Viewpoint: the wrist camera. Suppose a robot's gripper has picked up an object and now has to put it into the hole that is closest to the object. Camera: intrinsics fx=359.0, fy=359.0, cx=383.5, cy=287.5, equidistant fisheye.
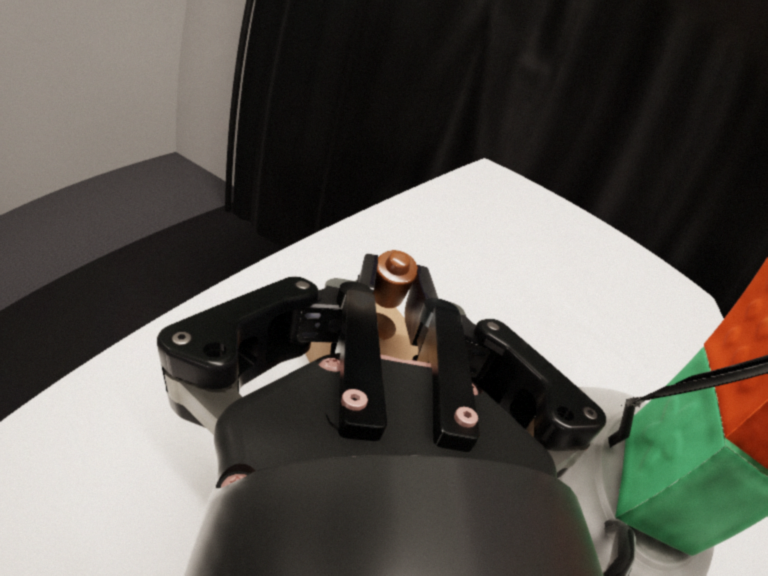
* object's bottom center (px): x=387, y=294
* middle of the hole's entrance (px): x=377, y=325
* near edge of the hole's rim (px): x=373, y=338
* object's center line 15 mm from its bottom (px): x=393, y=277
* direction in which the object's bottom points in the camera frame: [-0.17, 0.55, 0.82]
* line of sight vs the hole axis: 46 deg
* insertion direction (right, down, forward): [-0.24, 0.75, 0.61]
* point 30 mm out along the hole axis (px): x=391, y=284
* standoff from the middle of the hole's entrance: 23.0 mm
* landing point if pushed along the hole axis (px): x=377, y=325
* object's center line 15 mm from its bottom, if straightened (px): x=395, y=271
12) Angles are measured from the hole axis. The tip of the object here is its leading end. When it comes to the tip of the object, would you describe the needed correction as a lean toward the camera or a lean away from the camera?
Toward
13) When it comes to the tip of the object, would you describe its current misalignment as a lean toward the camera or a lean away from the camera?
Away
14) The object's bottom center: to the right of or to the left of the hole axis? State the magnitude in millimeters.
0.1 mm left
